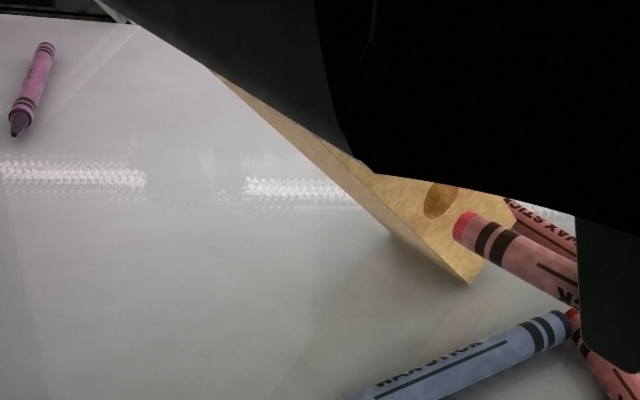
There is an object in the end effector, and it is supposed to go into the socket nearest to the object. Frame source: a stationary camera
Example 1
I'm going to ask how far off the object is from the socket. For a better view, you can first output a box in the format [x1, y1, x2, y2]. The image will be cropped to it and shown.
[390, 140, 610, 360]
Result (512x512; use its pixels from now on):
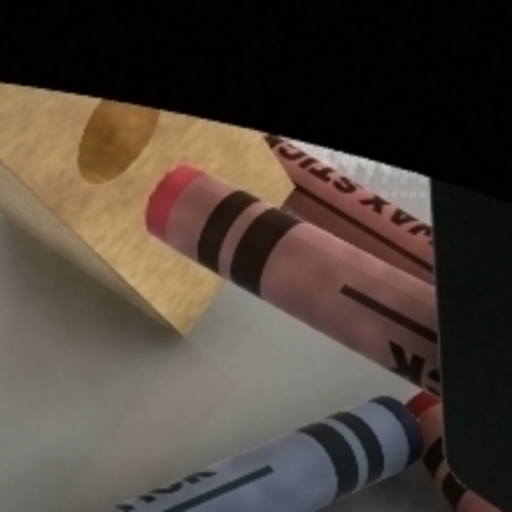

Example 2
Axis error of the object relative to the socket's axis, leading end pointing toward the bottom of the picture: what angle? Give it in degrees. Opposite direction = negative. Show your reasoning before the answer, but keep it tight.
Leading end at (168, 199)
20 mm back along its center line: (344, 293)
If it were straight, that would be at (340, 304)
The difference has a component of 11.4 px toward the top of the picture
At about 11.13 px/mm, that's 11.4 / 11.13 = 1.0 mm
Its back end leans asin(1.0 / 20) = 3° that way, so its leading end points toward the bottom of the picture
So: 3

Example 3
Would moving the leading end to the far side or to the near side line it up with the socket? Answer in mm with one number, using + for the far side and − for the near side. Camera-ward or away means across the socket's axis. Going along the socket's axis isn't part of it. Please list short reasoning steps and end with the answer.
Leading end at (168, 199), socket at (121, 128)
Gap along the axis ≈ 7.1 mm
Pushed straight in, it lands at (114, 166)
Its miss has a component of 14.0 px to the far side
Scale that way ≈ 4.92 px/mm
Offset = 14.0 / 4.92 = 2.8 mm
So: -2.8

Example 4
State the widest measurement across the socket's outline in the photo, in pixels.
127 px

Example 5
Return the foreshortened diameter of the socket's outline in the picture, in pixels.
63 px

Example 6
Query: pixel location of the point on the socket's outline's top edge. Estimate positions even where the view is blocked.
(154, 74)

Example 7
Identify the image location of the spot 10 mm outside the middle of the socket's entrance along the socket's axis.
(200, 174)
